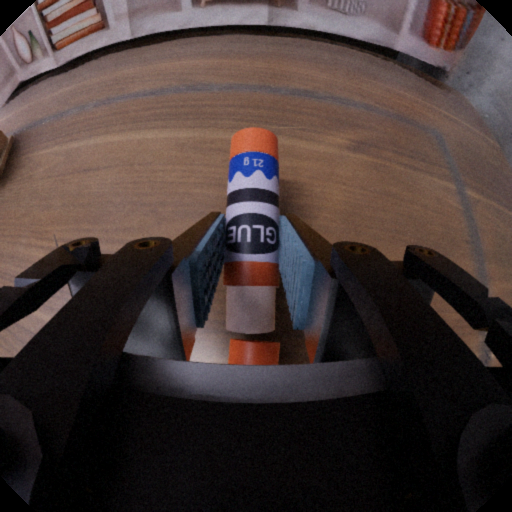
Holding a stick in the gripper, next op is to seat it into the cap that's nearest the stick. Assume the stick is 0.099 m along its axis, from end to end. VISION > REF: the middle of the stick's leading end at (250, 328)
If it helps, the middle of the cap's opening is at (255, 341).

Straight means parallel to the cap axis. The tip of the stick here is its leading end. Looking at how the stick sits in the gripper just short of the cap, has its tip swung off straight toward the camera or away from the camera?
Its tip has swung 12° away from the camera.
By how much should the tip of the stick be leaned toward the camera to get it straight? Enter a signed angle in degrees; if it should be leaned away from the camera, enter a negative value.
12°
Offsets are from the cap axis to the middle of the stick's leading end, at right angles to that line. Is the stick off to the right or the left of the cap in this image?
The left
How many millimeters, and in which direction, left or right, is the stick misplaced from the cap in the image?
2.9 mm, left
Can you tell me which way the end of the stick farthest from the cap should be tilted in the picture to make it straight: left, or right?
Right
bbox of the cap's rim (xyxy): [233, 338, 277, 343]
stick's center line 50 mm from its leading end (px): (252, 224)
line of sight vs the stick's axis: 79°
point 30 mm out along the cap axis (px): (260, 285)
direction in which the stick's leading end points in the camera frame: [-0.02, 0.99, -0.13]
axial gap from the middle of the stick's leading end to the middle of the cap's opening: 6.0 mm
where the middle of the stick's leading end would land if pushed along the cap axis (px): (249, 341)
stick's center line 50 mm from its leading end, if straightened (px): (259, 231)
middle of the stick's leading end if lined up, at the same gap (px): (256, 329)
